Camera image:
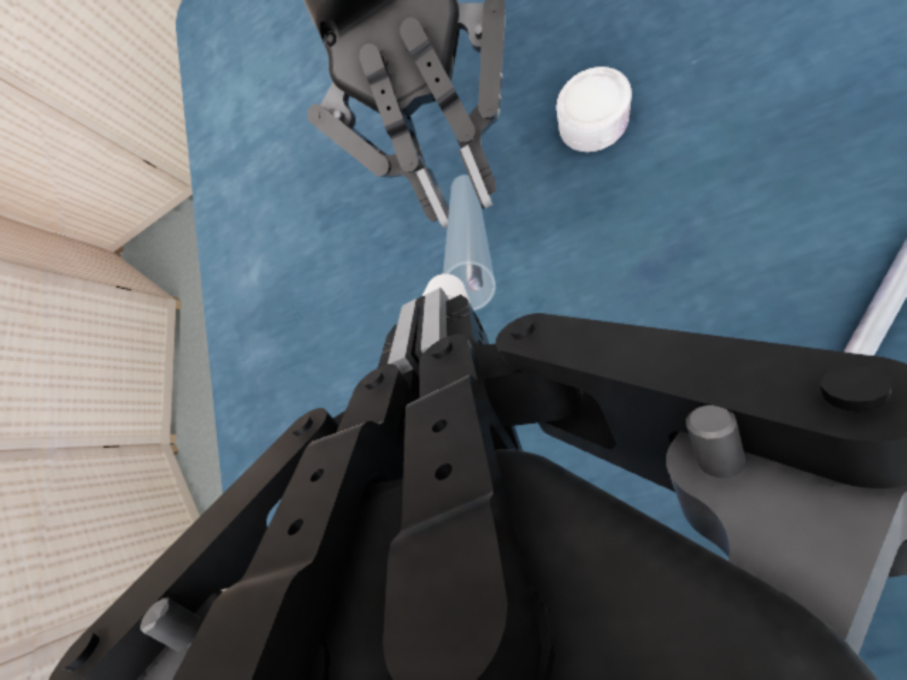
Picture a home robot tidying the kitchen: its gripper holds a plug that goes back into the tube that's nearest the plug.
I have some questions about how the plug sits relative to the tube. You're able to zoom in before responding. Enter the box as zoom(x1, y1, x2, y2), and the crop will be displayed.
zoom(380, 190, 540, 350)
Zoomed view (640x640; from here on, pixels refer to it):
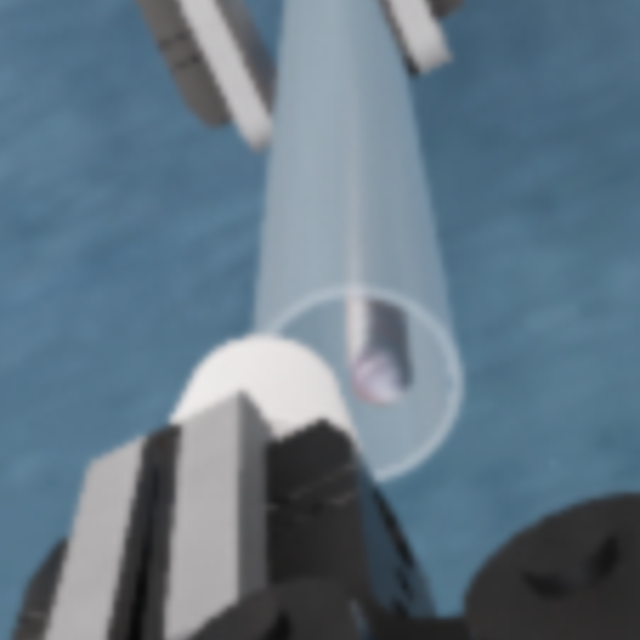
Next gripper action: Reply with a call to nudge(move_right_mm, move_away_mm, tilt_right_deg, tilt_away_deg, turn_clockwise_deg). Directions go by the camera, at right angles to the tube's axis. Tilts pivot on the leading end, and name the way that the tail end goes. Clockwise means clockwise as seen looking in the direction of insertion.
nudge(8.8, -1.3, 0, 1, 0)
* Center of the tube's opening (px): (355, 390)
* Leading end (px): (264, 408)
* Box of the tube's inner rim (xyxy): [260, 299, 449, 475]
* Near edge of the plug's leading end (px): (264, 333)
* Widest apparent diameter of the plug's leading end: 158 px
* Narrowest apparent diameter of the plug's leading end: 145 px
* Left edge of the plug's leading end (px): (185, 407)
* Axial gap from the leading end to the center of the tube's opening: 2 mm
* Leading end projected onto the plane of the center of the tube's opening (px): (264, 401)
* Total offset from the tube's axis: 9 mm
